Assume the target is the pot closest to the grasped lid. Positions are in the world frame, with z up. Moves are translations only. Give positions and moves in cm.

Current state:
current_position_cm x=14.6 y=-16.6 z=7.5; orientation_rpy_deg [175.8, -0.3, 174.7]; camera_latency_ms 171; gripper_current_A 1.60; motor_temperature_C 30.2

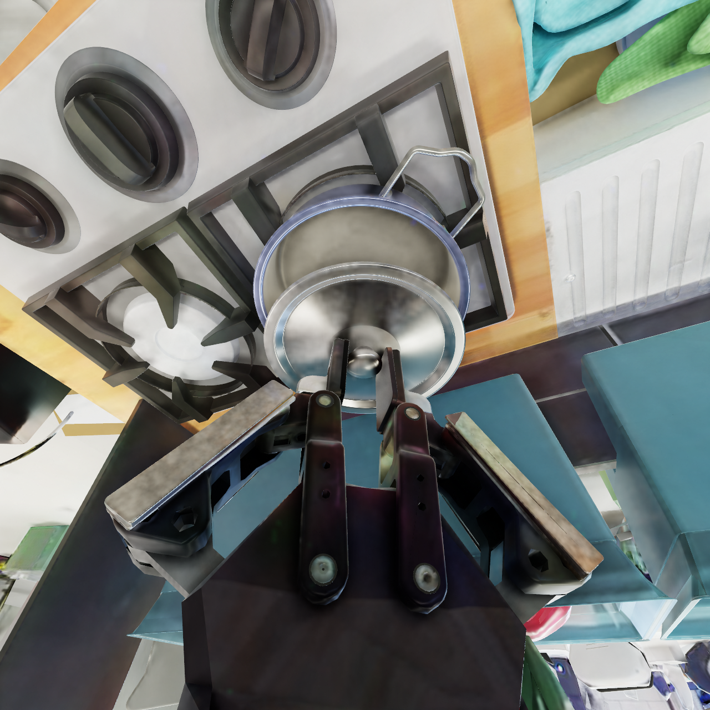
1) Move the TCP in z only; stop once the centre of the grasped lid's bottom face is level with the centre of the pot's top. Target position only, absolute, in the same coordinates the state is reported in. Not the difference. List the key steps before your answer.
Now at x=14.6 y=-16.6 z=7.5
Move by x=0.0 y=0.0 z=-0.1
x: 14.6 + 0.0 = 14.6
y: -16.6 + 0.0 = -16.6
z: 7.5 - 0.1 = 7.4
Answer: x=14.6 y=-16.6 z=7.4

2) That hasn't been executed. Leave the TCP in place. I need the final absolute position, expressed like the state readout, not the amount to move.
x=14.6 y=-16.6 z=7.5
